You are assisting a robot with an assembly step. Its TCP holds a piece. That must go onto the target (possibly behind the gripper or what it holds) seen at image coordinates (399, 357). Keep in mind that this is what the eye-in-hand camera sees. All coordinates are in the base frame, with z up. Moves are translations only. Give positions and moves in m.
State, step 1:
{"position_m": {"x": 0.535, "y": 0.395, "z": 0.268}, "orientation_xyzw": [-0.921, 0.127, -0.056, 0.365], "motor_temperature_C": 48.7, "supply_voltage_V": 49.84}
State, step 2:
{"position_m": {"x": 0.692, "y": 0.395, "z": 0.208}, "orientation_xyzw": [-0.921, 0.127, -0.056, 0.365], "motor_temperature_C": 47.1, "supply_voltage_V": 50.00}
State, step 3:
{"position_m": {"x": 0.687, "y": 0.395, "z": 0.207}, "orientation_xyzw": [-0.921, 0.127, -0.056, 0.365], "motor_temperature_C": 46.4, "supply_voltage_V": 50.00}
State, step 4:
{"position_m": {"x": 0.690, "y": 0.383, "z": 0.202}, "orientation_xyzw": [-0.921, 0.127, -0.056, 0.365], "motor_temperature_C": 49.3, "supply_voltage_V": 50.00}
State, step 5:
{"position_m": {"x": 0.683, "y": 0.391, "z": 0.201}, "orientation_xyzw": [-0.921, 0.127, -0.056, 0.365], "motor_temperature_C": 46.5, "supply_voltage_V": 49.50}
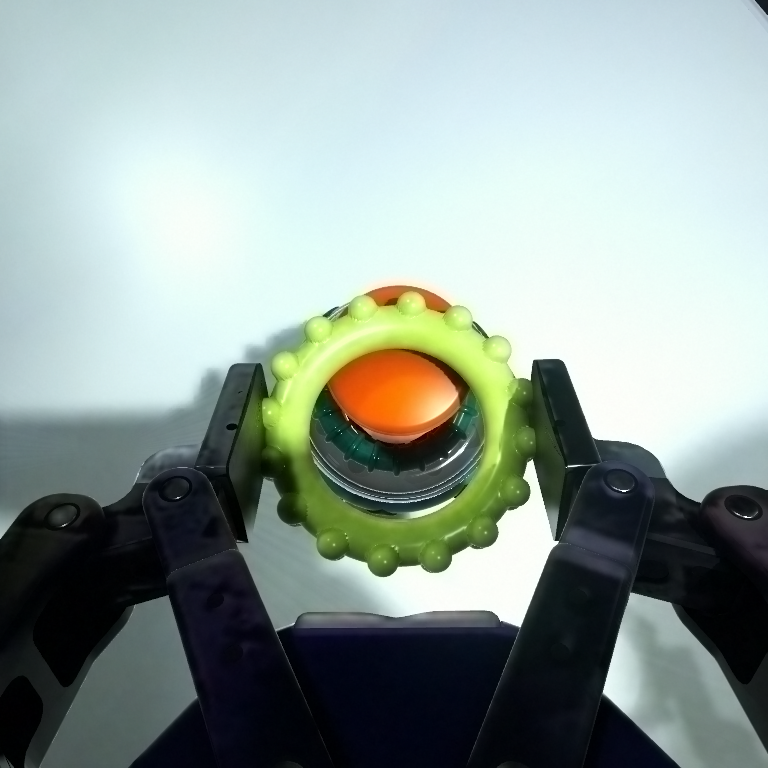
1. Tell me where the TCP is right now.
{"x": 0.683, "y": 0.391, "z": 0.201}
